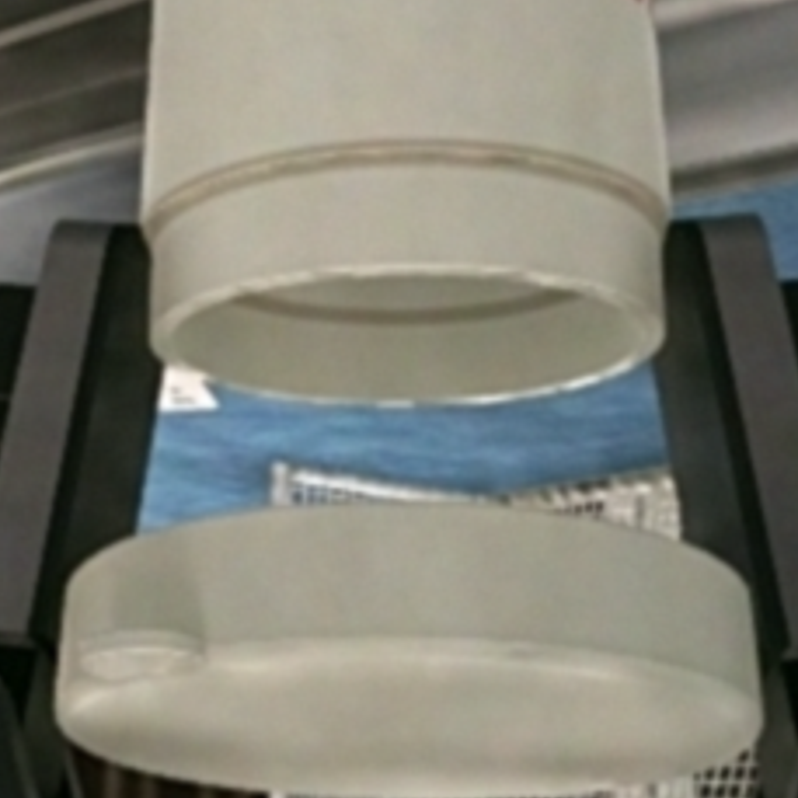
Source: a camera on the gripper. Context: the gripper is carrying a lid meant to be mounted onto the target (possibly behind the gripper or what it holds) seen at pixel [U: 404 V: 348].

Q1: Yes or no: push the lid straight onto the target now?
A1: No. Swing the lid's tail end 10° to the far side, pivoting on its leading end. Shift the lid 8.2 mm to the far side. Then guide it straight on.
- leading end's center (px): (403, 612)
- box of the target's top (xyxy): [150, 267, 666, 406]
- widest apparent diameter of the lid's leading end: 682 px
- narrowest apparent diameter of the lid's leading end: 191 px
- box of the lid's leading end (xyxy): [67, 498, 749, 689]
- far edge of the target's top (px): (404, 407)
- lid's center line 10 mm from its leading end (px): (403, 740)
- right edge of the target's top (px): (664, 345)
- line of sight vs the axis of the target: 75°
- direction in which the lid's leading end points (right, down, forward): [0.03, -0.90, 0.43]
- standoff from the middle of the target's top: 24.0 mm
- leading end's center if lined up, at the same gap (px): (407, 621)
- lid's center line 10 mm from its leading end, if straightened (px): (404, 742)
